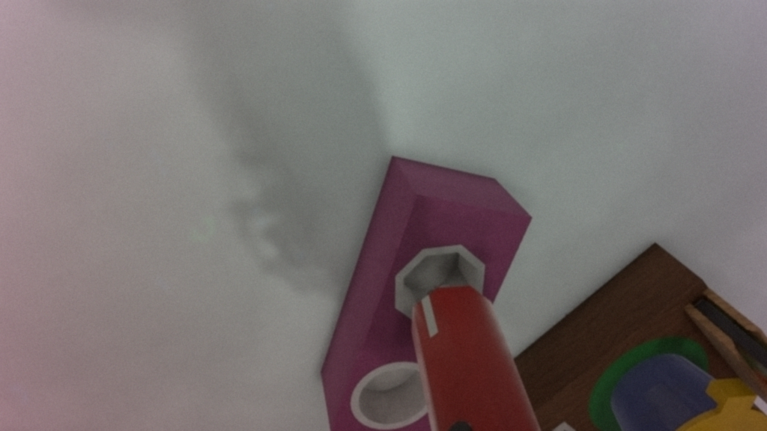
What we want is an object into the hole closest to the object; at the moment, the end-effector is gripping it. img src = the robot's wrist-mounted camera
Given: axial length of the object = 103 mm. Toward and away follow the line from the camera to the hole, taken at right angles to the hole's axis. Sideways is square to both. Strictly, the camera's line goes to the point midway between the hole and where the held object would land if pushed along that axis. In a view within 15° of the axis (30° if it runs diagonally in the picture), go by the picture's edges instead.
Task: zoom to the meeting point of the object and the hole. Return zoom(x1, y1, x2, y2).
zoom(340, 181, 590, 431)
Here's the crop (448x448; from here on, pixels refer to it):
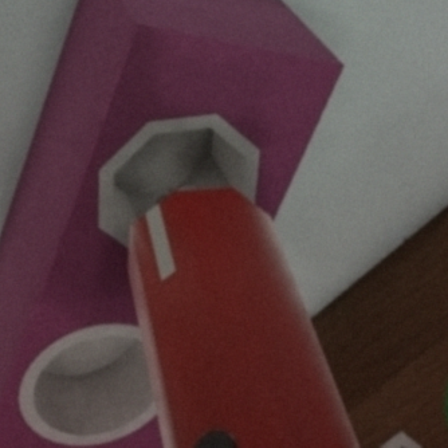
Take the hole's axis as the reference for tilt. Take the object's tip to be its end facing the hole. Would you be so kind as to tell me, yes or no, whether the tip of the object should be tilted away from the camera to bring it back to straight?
Yes
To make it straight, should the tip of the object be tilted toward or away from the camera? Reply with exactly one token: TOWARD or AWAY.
AWAY
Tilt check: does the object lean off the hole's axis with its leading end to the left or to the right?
Right
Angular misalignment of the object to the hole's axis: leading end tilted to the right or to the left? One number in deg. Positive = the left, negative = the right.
-8.1
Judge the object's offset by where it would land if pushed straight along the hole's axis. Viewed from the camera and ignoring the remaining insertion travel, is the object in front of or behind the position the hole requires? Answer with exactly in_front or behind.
behind
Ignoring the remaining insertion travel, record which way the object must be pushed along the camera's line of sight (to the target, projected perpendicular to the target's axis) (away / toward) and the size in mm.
Toward, 3.0 mm
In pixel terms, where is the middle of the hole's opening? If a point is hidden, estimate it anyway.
(179, 188)
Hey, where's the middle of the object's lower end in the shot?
(186, 201)
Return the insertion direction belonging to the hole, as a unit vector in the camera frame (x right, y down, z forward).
[-0.21, -0.46, 0.86]
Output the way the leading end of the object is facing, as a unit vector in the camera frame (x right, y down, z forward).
[-0.10, -0.55, 0.83]
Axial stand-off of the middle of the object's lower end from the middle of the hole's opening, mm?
2.0 mm
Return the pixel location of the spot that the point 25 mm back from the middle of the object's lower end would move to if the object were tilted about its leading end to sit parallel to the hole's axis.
(219, 262)
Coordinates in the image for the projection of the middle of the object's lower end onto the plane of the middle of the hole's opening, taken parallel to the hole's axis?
(183, 196)
